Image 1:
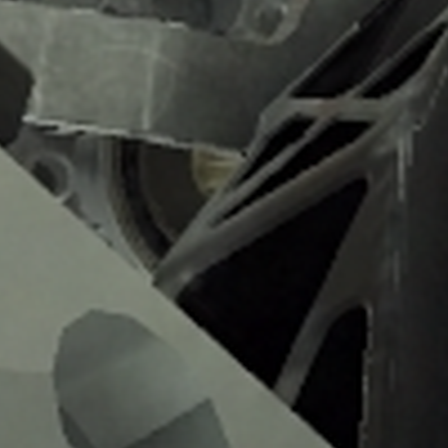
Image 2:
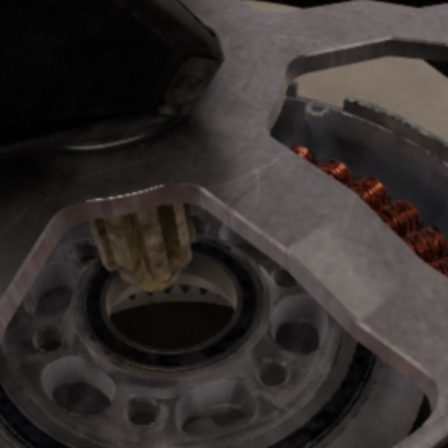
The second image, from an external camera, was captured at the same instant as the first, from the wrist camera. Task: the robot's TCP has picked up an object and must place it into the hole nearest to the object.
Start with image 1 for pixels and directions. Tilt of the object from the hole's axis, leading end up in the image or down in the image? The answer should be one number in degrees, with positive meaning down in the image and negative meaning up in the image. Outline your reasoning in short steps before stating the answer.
Leading end at (223, 163)
10 mm back along its center line: (301, 156)
If it were straight, that would be at (298, 135)
The difference has a component of 20.2 px down in the image
At about 13.75 px/mm, that's 20.2 / 13.75 = 1.5 mm
Its tail end leans asin(1.5 / 10) = 9° that way, so its leading end points up in the image
=> -9
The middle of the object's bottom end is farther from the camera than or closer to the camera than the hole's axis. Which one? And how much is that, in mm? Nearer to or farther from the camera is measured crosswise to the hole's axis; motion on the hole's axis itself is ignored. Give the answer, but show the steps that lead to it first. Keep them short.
Image 1: leading end at (223, 163), hole at (230, 170)
Image 2: leading end at (154, 270), hole at (171, 297)
Let g be the gap along the axis, d the offset away from image 1's camera, and s the offset downward in image 1
s ≈ -0.7 mm
In image 1 it looks -0.3 mm out along the axis: 0.58 g + 0.81 d = -0.3
In image 2 it looks 3.2 mm out along the axis: 0.67 g - 0.35 d - 0.65 s = 3.2
Solving: g = 2.8 mm, d = -2.4 mm
=> closer, 2.4 mm
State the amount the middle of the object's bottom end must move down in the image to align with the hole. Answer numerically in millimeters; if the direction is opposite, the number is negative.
0.7
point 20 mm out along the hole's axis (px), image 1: (385, 114)
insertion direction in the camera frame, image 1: [-0.59, 0.26, 0.77]
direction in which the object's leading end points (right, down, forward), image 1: [-0.60, 0.11, 0.79]
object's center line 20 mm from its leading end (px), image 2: (122, 142)
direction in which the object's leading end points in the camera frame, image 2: [0.10, 0.76, 0.65]
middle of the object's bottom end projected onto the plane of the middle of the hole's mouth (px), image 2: (155, 286)
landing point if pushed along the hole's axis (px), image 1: (204, 170)
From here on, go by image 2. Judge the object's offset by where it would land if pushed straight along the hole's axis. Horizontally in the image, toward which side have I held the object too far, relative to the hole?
The left.
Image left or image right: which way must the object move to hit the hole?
Image right
